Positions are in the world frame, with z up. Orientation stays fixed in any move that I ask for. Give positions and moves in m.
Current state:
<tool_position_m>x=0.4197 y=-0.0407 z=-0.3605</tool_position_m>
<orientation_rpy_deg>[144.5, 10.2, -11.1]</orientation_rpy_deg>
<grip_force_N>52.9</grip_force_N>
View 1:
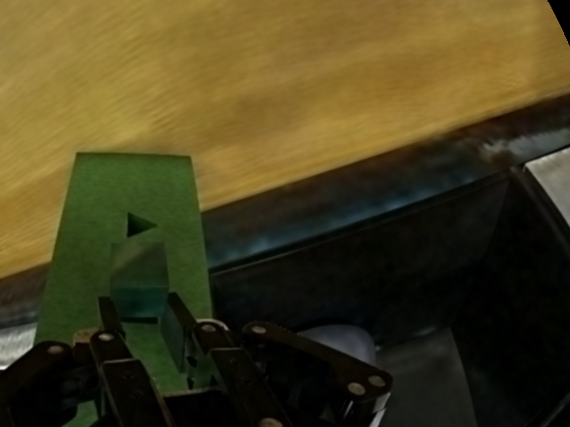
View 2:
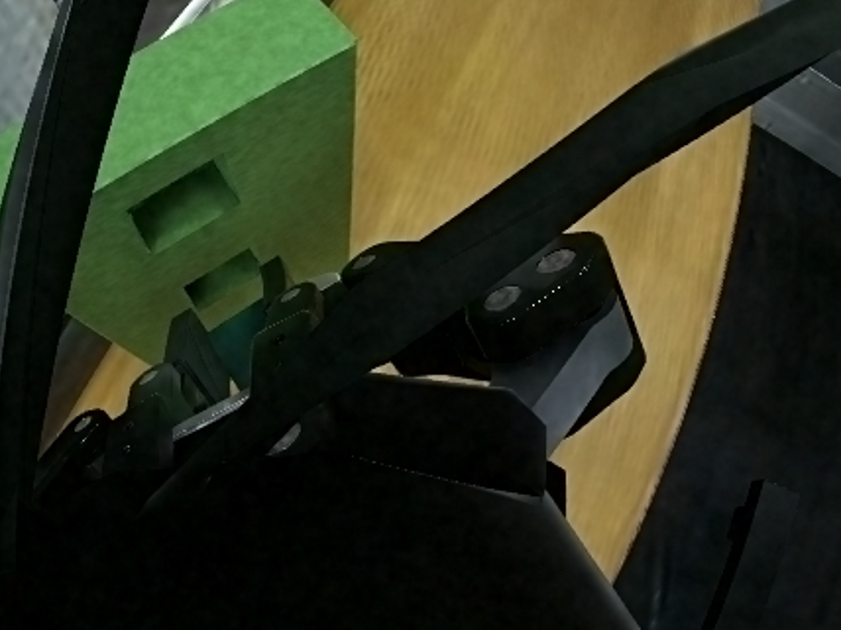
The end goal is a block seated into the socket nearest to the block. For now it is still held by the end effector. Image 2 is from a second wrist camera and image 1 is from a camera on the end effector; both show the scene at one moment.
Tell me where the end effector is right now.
x=0.4197 y=-0.0407 z=-0.3605
